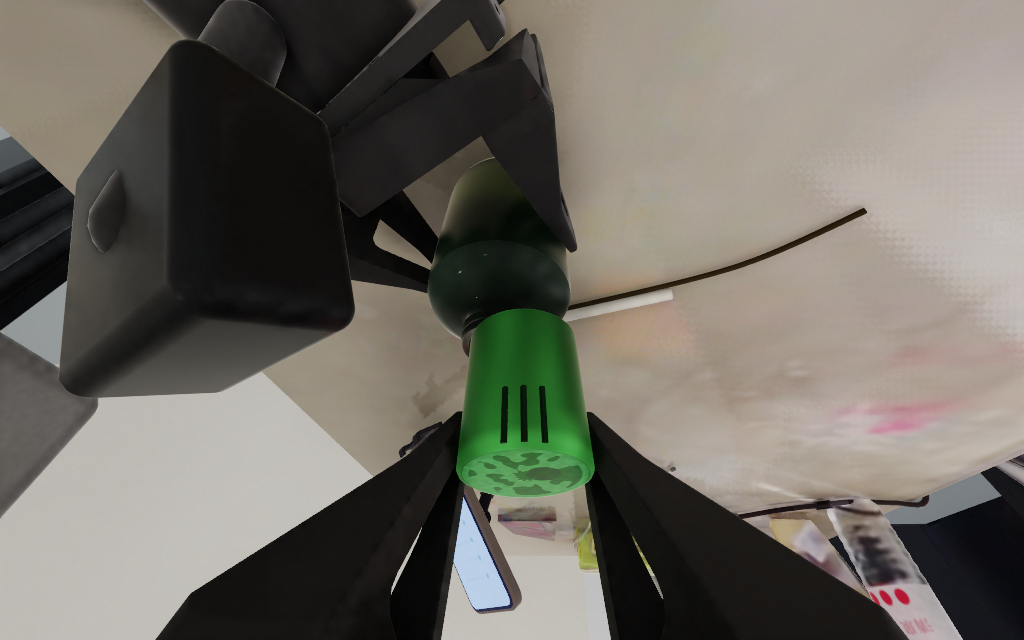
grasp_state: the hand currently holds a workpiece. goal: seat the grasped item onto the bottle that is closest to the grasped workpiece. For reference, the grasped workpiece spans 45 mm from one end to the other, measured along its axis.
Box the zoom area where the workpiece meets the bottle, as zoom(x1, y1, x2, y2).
zoom(370, 220, 660, 510)
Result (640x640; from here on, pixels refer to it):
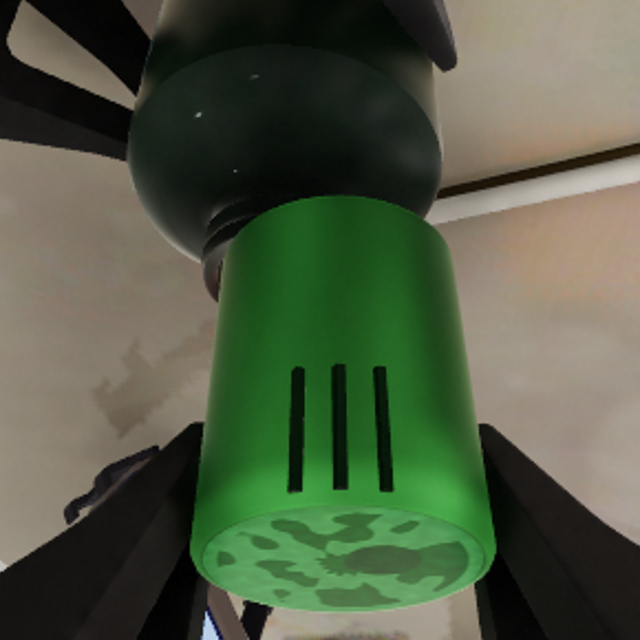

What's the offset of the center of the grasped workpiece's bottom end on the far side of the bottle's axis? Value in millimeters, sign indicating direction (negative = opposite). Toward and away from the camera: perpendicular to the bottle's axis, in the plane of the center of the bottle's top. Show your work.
Leading end at (337,275), bottle at (276,285)
Gap along the axis ≈ 3.5 mm
Pushed straight on, it lands at (337,258)
Its miss has a component of 29.2 px nearer to the camera
Scale that way ≈ 3.82 px/mm
Offset = 29.2 / 3.82 = 7.6 mm
So: -7.6

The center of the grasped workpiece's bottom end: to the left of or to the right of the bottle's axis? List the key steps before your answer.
Leading end at (337,275), bottle at (276,285)
Gap along the axis ≈ 3.5 mm
Pushed straight on, it lands at (337,258)
Its miss has a component of 59.7 px to the right
Scale that way ≈ 6.03 px/mm
Offset = 59.7 / 6.03 = 9.9 mm
So: Right

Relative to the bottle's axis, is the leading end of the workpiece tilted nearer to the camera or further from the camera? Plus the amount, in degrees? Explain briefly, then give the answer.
Leading end at (337,275)
30 mm back along its center line: (340,449)
If it were straight, that would be at (336,450)
The difference has a component of 1.2 px nearer to the camera
At about 3.54 px/mm, that's 1.2 / 3.54 = 0.3 mm
Its tail end leans asin(0.3 / 30) = 1° that way, so its leading end points further from the camera
So: Further, 1°

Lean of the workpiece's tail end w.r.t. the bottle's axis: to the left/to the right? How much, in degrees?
Right, 1°

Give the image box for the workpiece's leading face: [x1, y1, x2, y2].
[222, 193, 453, 341]

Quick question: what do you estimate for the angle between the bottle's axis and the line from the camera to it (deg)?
52°

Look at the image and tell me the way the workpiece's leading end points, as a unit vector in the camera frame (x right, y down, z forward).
[0.01, -0.72, 0.69]
